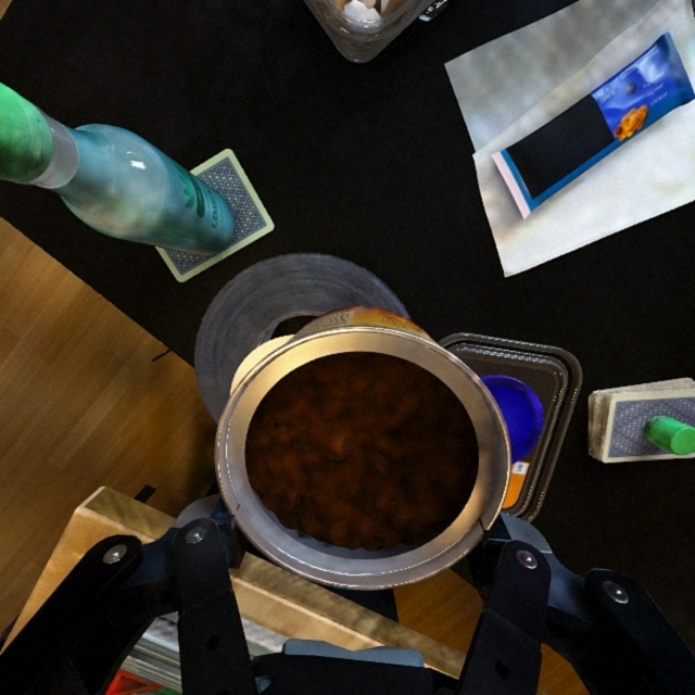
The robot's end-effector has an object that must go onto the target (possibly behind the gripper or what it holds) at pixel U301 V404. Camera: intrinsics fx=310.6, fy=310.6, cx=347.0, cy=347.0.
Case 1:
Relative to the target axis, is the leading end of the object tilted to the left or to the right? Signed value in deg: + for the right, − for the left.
4
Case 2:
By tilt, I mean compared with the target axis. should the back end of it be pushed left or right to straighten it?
right
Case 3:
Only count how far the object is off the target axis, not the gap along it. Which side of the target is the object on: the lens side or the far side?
the lens side
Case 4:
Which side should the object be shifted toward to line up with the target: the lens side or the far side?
the far side
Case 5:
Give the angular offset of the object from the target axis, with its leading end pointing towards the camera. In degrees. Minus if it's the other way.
1
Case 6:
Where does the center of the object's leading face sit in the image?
[360, 394]
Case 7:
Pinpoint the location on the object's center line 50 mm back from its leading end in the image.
[359, 451]
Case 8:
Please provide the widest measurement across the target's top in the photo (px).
142 px
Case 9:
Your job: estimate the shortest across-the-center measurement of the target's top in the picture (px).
132 px
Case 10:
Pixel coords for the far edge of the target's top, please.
[298, 467]
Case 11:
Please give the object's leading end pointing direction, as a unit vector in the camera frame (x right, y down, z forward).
[0.05, -0.23, 0.97]
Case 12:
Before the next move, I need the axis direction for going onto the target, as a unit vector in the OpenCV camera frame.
[-0.03, -0.21, 0.98]
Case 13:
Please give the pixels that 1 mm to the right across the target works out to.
2.0
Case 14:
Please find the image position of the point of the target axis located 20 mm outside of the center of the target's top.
[295, 421]
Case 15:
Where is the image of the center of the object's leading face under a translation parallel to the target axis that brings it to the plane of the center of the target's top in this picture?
[359, 389]
